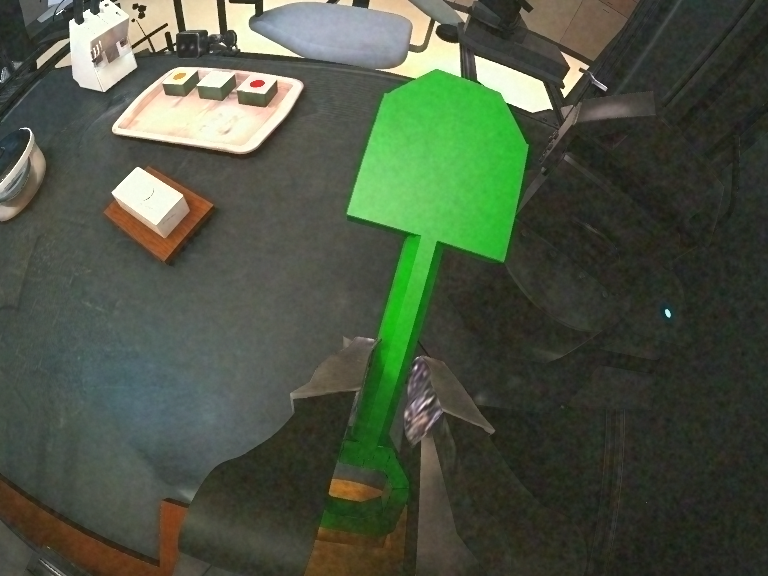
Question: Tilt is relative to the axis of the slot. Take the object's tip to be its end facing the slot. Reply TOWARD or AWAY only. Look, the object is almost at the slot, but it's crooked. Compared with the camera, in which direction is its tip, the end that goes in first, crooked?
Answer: TOWARD

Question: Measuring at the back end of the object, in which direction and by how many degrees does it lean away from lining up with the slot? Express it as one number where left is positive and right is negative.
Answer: -3°

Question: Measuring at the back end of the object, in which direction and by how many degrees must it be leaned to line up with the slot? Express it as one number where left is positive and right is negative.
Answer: +3°

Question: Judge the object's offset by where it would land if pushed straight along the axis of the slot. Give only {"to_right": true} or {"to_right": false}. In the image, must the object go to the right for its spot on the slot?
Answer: {"to_right": true}

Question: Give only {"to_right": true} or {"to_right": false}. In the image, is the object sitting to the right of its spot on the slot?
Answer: {"to_right": false}

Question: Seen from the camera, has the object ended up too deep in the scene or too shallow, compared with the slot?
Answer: Too shallow
